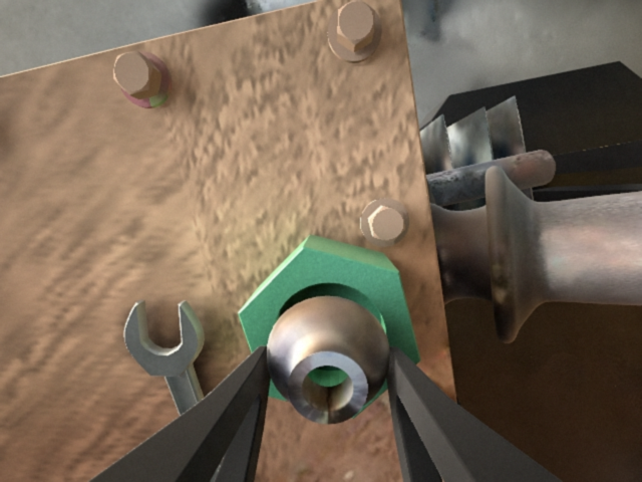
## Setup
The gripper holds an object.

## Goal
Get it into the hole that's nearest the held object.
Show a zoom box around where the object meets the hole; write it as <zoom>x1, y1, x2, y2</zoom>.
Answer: <zoom>220, 250, 440, 470</zoom>
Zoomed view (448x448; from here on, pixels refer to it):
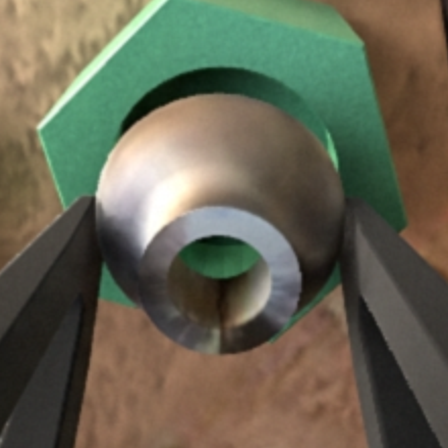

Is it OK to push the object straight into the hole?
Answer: Yes. It's lined up and straight, so push it straight in.
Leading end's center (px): (219, 204)
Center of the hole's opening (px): (222, 177)
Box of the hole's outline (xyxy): [109, 67, 337, 282]
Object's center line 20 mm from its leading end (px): (219, 281)
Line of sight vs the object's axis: 31°
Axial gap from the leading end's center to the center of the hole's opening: 10.9 mm
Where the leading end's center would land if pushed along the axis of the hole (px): (220, 175)
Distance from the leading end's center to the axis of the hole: 0.6 mm
